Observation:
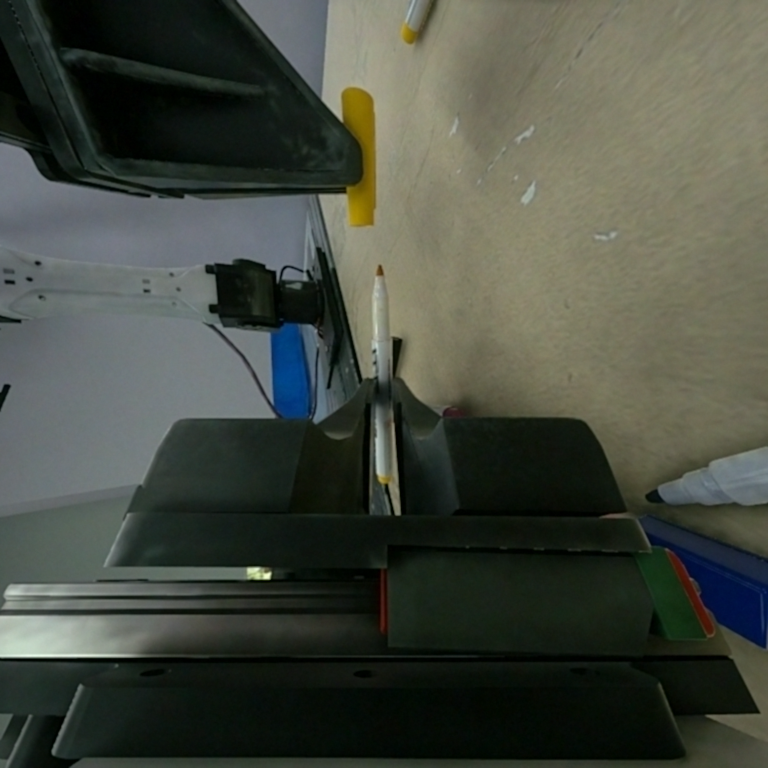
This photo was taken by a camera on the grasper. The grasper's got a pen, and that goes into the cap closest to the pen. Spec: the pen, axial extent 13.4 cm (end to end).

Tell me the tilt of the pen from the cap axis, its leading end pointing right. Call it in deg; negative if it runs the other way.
-1
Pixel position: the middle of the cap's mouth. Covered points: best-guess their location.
[361, 226]
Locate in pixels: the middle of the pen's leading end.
[379, 264]
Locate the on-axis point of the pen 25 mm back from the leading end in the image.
[381, 320]
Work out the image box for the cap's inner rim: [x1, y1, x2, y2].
[351, 225, 372, 226]
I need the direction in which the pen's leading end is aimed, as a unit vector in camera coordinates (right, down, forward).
[-0.02, -0.87, -0.50]
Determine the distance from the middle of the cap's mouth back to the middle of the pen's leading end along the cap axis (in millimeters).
14.8
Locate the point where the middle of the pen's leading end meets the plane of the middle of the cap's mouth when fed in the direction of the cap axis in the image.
[379, 225]
